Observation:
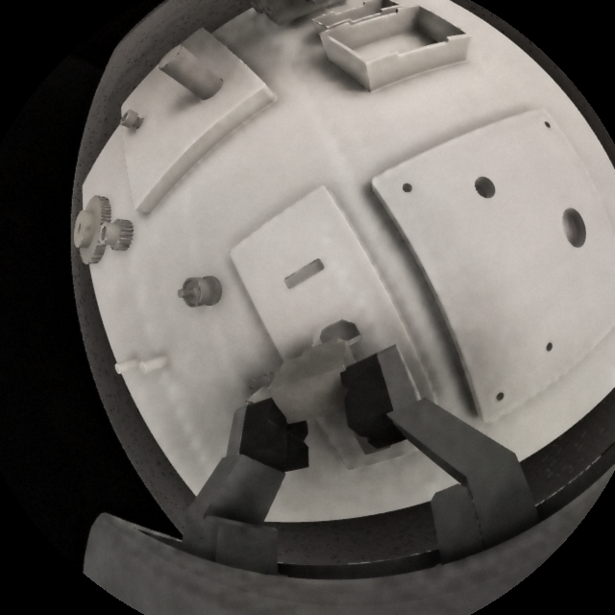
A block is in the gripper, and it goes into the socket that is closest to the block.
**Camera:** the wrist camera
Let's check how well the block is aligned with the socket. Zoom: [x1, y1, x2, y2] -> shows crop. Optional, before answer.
[280, 300, 410, 430]
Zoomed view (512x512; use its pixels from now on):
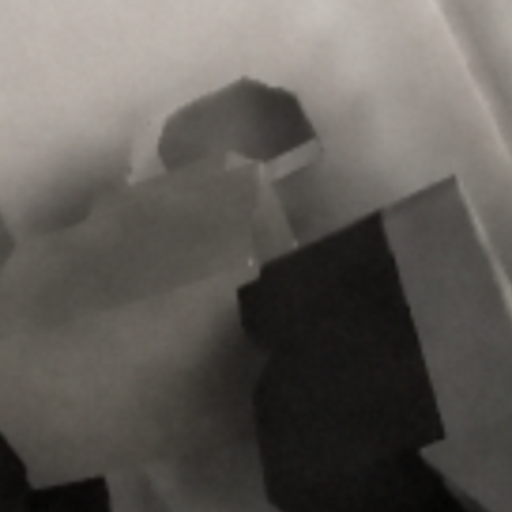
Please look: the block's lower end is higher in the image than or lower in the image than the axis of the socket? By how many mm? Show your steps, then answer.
Leading end at (180, 213), socket at (215, 150)
Gap along the axis ≈ 8.7 mm
Pushed straight in, it lands at (201, 186)
Its miss has a component of 37.0 px toward the bottom of the picture
Scale that way ≈ 10.05 px/mm
Offset = 37.0 / 10.05 = 3.7 mm
=> Lower, 3.7 mm
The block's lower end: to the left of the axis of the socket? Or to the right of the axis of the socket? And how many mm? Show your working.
Leading end at (180, 213), socket at (215, 150)
Gap along the axis ≈ 8.7 mm
Pushed straight in, it lands at (201, 186)
Its miss has a component of 14.1 px to the left
Scale that way ≈ 10.16 px/mm
Offset = 14.1 / 10.16 = 1.4 mm
=> Left, 1.4 mm
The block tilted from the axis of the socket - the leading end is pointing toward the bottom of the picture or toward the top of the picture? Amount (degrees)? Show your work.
Leading end at (180, 213)
20 mm back along its center line: (146, 337)
If it were straight, that would be at (112, 298)
The difference has a component of 36.8 px toward the bottom of the picture
At about 13.08 px/mm, that's 36.8 / 13.08 = 2.8 mm
Its tail end leans asin(2.8 / 20) = 8° that way, so its leading end points toward the top of the picture
=> Up, 8°
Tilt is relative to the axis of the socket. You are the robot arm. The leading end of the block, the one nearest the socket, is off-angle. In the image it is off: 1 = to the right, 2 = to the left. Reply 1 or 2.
2
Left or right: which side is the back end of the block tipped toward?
Right
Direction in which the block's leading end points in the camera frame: [0.18, -0.26, 0.95]
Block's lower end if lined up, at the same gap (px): (196, 174)
